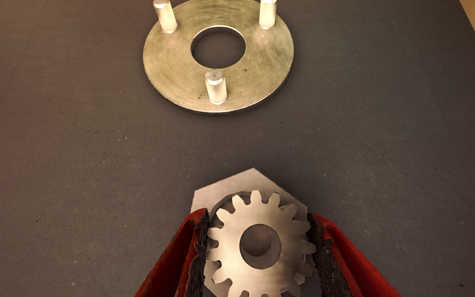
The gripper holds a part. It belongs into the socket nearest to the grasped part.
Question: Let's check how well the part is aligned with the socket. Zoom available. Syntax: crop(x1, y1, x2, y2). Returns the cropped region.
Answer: crop(170, 97, 370, 297)
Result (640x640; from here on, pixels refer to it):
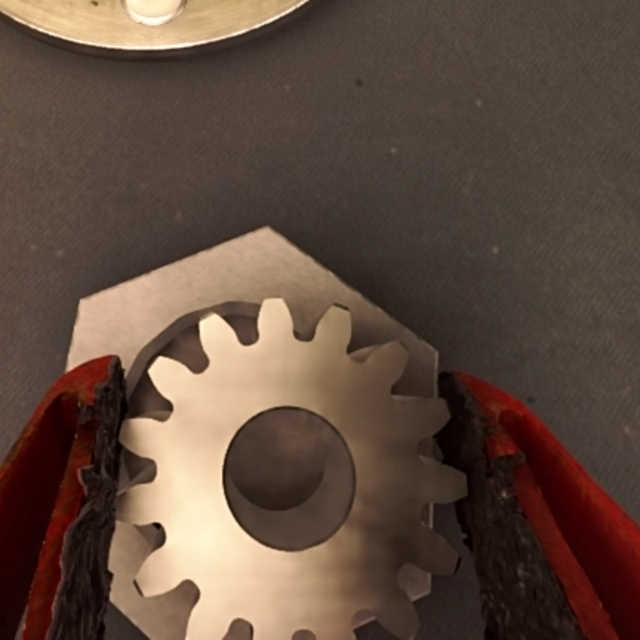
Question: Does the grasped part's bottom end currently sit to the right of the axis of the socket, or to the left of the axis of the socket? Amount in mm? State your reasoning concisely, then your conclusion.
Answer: Leading end at (275,455), socket at (242,435)
Gap along the axis ≈ 7.0 mm
Pushed straight in, it lands at (273,454)
Its miss has a component of 30.4 px to the right
Scale that way ≈ 6.15 px/mm
Offset = 30.4 / 6.15 = 4.9 mm
Answer: Right, 4.9 mm
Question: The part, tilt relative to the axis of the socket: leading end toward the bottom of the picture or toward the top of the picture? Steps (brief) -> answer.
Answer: Leading end at (275,455)
20 mm back along its center line: (285,471)
If it were straight, that would be at (285,461)
The difference has a component of 10.2 px toward the bottom of the picture
At about 8.68 px/mm, that's 10.2 / 8.68 = 1.2 mm
Its back end leans asin(1.2 / 20) = 3° that way, so its leading end points toward the top of the picture
Answer: Up
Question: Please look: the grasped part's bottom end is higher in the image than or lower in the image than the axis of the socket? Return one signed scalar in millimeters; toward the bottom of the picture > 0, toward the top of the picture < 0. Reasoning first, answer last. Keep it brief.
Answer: Leading end at (275,455), socket at (242,435)
Gap along the axis ≈ 7.0 mm
Pushed straight in, it lands at (273,454)
Its miss has a component of 18.9 px toward the bottom of the picture
Scale that way ≈ 6.63 px/mm
Offset = 18.9 / 6.63 = 2.9 mm
Answer: +2.9
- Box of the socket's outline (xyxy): [110, 301, 375, 587]
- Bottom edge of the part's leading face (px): (279,616)
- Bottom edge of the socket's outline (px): (244,589)
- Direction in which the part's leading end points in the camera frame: [0.02, 0.30, 0.95]
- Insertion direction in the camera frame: [0.02, 0.35, 0.94]
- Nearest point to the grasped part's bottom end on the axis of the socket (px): (243,435)
